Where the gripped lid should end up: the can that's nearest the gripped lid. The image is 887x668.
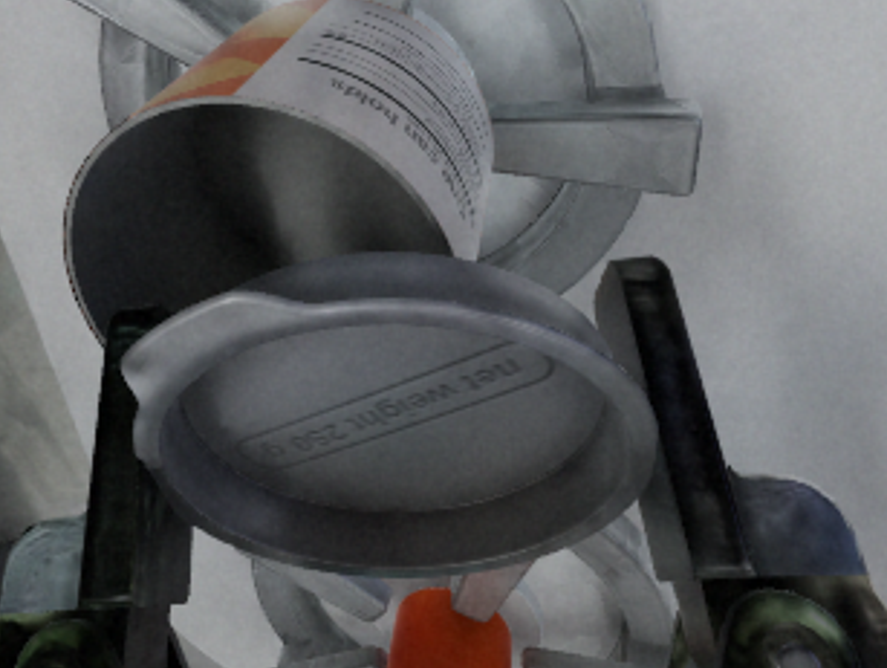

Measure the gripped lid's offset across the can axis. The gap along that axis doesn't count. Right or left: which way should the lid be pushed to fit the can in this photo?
It should be pushed to the left.
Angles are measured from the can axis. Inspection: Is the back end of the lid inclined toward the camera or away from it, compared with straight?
The back end is inclined 10° away from the camera.
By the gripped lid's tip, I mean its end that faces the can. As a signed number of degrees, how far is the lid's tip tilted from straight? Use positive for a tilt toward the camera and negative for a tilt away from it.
+10°
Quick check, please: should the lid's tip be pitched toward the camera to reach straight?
No
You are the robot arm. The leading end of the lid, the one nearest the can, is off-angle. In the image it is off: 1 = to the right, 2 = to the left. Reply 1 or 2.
2
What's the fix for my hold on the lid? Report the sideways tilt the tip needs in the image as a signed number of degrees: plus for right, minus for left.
16°
